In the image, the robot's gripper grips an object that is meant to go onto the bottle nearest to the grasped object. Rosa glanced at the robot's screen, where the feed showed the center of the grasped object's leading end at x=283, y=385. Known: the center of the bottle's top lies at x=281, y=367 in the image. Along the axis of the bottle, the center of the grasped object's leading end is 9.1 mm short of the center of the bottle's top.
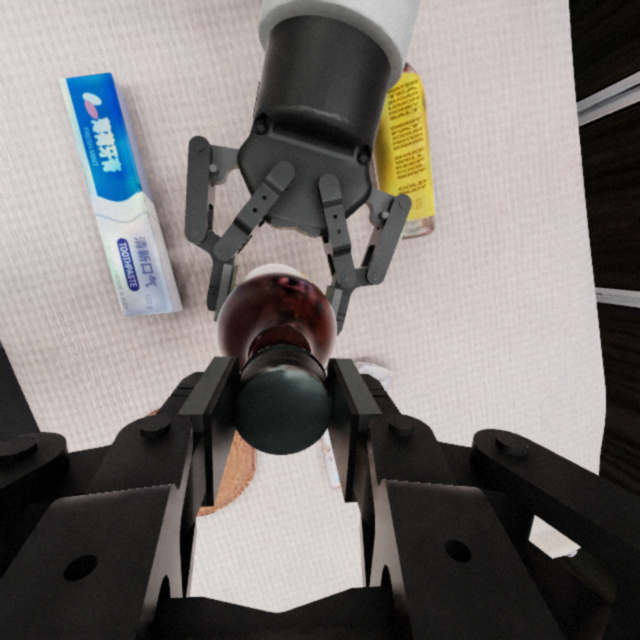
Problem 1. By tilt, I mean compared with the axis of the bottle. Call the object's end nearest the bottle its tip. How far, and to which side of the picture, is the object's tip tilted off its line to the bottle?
2° to the right

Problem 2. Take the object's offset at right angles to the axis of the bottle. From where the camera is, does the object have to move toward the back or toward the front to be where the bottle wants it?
front

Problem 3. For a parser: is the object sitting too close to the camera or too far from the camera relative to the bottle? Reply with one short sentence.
It is too far from the camera.

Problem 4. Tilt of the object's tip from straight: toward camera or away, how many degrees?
Toward, 6°

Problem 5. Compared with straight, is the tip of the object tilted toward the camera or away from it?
The tip is tilted 6° toward the camera.

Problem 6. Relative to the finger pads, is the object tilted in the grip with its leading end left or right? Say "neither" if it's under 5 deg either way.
neither

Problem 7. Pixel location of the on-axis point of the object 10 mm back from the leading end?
x=283, y=401

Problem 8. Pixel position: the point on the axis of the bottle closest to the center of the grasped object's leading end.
x=281, y=375

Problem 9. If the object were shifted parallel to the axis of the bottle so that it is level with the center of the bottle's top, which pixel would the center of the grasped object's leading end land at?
x=282, y=376
